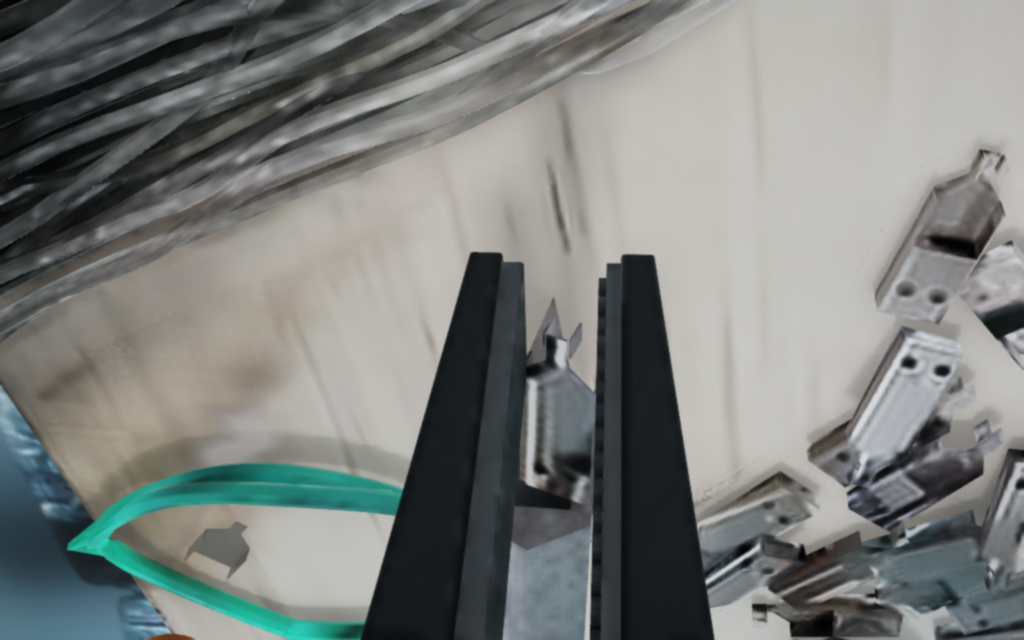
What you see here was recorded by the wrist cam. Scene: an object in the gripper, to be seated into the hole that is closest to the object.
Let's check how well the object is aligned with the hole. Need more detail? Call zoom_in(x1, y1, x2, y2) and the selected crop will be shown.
zoom_in(420, 250, 710, 540)
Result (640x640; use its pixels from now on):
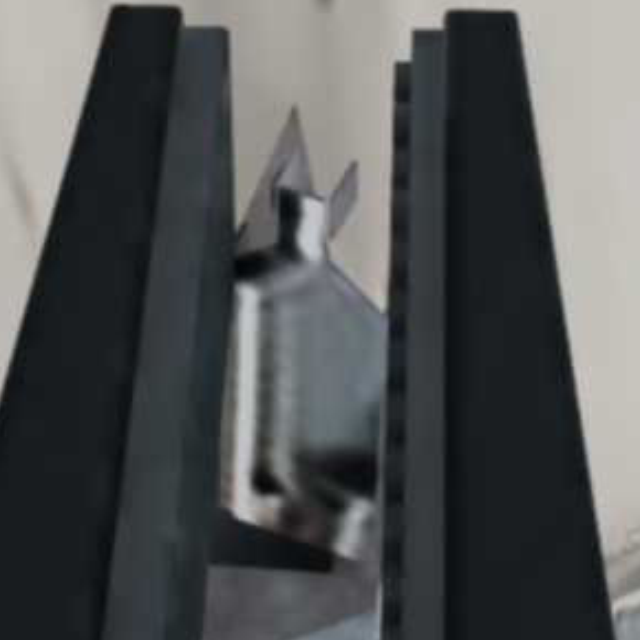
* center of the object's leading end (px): (308, 517)
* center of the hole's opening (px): (248, 539)
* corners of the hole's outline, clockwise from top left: (167, 506), (336, 517), (332, 573), (159, 561)
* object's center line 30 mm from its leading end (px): (313, 227)
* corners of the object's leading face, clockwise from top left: (245, 469), (396, 521), (372, 567), (220, 513)
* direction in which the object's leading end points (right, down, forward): [0.02, 0.73, 0.68]
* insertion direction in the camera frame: [0.01, 0.73, 0.69]
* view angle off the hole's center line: 38°
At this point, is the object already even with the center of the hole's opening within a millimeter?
no
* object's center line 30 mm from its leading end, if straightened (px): (315, 228)
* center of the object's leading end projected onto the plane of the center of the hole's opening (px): (307, 540)
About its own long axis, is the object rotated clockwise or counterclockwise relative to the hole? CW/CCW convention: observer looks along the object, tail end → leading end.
clockwise
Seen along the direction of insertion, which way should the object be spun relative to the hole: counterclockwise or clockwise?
It should be spun counterclockwise.
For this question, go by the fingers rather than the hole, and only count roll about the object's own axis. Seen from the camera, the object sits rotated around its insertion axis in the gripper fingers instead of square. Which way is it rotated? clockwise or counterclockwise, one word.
clockwise
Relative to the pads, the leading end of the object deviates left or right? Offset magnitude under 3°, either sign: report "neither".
neither
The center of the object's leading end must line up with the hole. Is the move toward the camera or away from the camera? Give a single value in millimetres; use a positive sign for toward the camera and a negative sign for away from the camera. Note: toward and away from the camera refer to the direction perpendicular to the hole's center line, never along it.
0.0
